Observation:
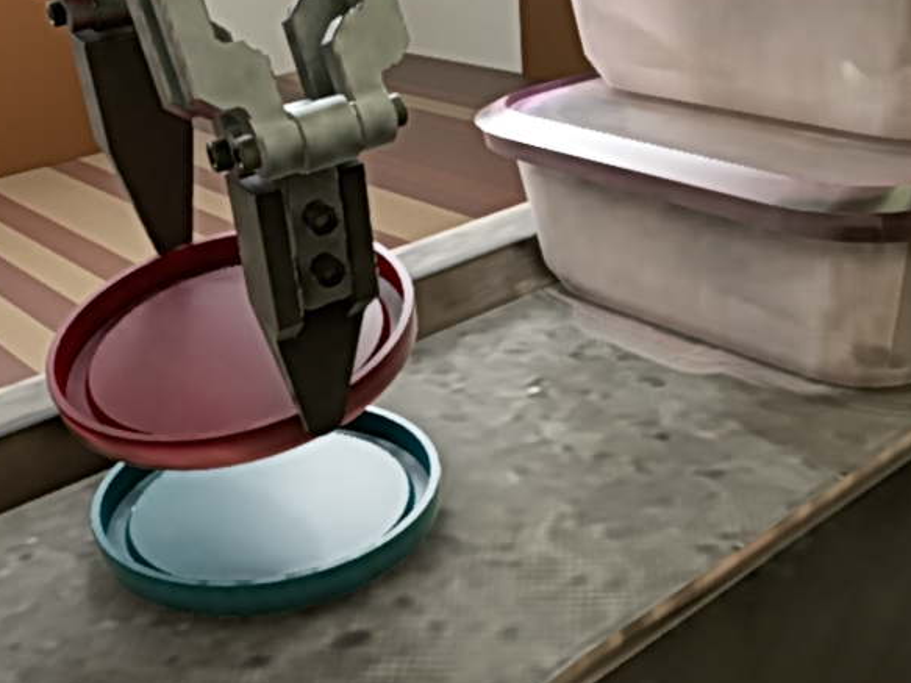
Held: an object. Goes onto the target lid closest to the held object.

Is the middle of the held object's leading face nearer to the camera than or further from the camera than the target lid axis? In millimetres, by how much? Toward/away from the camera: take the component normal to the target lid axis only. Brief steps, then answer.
Lower end at [240, 352], target lid at [267, 480]
Gap along the axis ≈ 33.5 mm
Pushed straight on, it lands at [260, 480]
Its miss has a component of 0.9 px further from the camera
Scale that way ≈ 2.17 px/mm
Offset = 0.9 / 2.17 = 0.4 mm
=> 0.4 mm further

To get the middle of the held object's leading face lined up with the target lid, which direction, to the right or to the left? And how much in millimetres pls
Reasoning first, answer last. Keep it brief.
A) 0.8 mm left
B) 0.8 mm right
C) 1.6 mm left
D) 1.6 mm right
Lower end at [240, 352], target lid at [267, 480]
Gap along the axis ≈ 33.5 mm
Pushed straight on, it lands at [260, 480]
Its miss has a component of 7.1 px to the left
Scale that way ≈ 4.31 px/mm
Offset = 7.1 / 4.31 = 1.6 mm
=> D

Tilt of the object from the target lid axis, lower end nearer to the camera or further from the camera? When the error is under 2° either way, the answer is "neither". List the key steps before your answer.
If it were straight, the object would be seen about 66° from end-on
It's seen about 57° from end-on
Its upper end leans 66 - 57 = 9° nearer to the camera, so its lower end points further from the camera
=> Further

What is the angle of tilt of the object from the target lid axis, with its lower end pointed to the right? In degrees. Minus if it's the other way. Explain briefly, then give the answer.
Lower end at [240, 352]
10 mm back along its center line: [229, 316]
If it were straight, that would be at [233, 311]
The difference has a component of 5.0 px to the left
At about 4.63 px/mm, that's 5.0 / 4.63 = 1.1 mm
Its upper end leans asin(1.1 / 10) = 6° that way, so its lower end points to the right
=> 6

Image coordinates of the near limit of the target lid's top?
[284, 581]

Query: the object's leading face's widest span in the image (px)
367

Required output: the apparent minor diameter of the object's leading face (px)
199

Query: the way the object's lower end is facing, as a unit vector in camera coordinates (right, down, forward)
[0.14, 0.81, 0.57]

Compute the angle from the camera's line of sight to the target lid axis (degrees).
59
